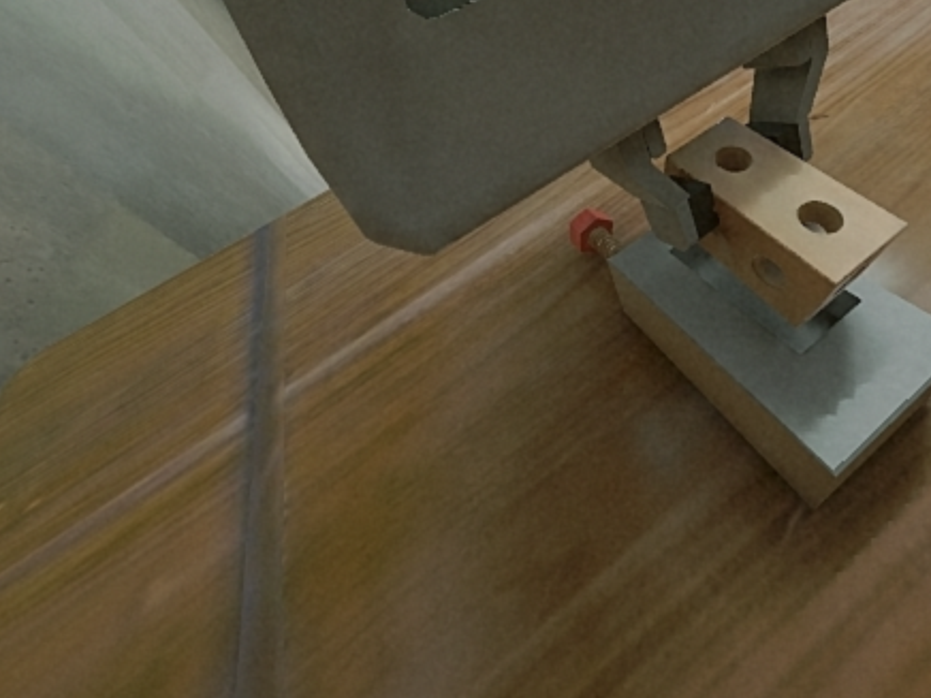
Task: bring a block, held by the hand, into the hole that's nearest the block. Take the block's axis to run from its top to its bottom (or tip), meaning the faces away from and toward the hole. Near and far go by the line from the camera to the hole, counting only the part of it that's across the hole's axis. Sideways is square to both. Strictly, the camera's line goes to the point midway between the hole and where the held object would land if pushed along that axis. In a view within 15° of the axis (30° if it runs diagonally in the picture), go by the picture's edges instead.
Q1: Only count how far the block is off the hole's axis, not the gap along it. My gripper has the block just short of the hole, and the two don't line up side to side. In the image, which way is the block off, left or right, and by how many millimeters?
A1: Left, 1.7 mm
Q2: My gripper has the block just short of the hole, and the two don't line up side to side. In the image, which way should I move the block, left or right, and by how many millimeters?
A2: Right, 1.7 mm
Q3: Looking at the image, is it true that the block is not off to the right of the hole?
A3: Yes
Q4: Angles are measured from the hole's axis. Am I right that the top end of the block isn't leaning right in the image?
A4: No
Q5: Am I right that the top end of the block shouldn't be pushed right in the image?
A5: Yes
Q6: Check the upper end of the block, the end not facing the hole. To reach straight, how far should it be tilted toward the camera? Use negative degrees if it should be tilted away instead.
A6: -7°
